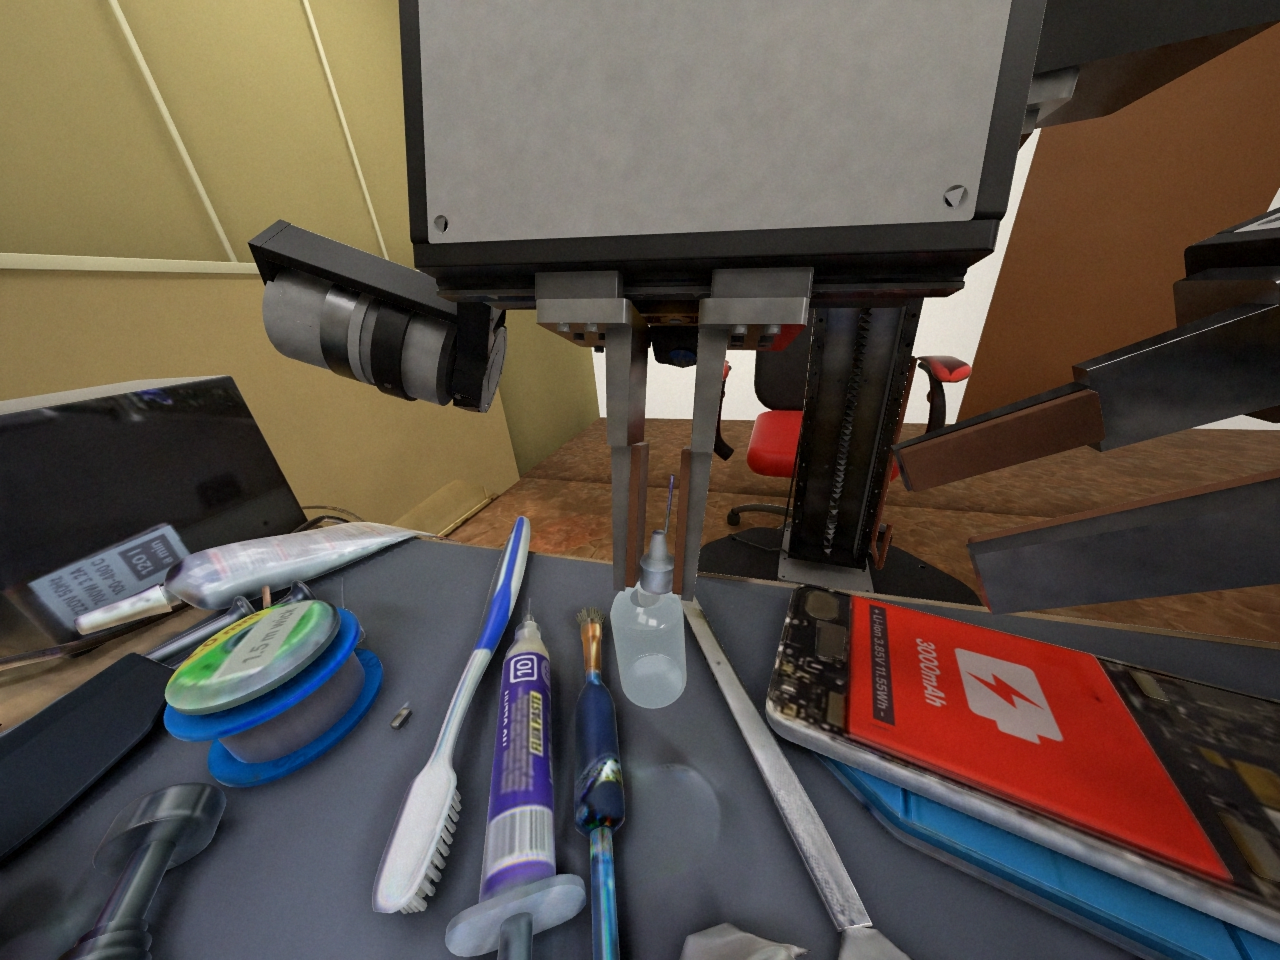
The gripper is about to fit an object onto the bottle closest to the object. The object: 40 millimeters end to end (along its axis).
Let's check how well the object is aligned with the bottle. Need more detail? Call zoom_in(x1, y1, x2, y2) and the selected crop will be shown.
zoom_in(580, 480, 730, 630)
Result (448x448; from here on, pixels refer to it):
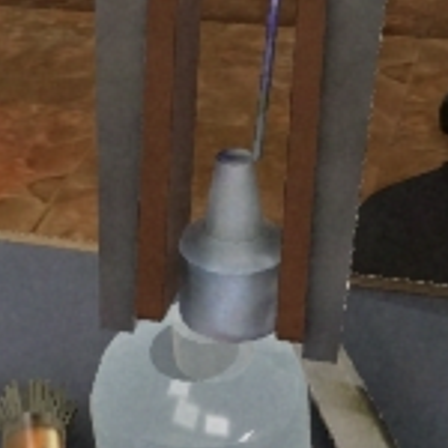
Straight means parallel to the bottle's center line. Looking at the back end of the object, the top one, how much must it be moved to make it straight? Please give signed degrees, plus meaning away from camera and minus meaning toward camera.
-5°
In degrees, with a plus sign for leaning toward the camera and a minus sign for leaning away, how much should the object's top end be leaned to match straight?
+5°
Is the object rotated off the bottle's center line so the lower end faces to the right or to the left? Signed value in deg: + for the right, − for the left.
-4
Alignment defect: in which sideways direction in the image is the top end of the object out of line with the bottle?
Right
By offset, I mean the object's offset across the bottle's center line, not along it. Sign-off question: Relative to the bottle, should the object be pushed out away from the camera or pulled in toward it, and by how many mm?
Out away from the camera, 3.1 mm
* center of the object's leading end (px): [233, 307]
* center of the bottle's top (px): [210, 314]
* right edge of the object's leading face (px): [289, 306]
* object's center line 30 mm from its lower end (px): [234, 73]
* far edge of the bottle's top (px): [208, 287]
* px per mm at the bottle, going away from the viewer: 5.6
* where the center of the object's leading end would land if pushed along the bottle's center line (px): [235, 330]
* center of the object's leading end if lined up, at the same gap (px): [208, 291]
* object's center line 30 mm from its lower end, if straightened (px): [218, 85]
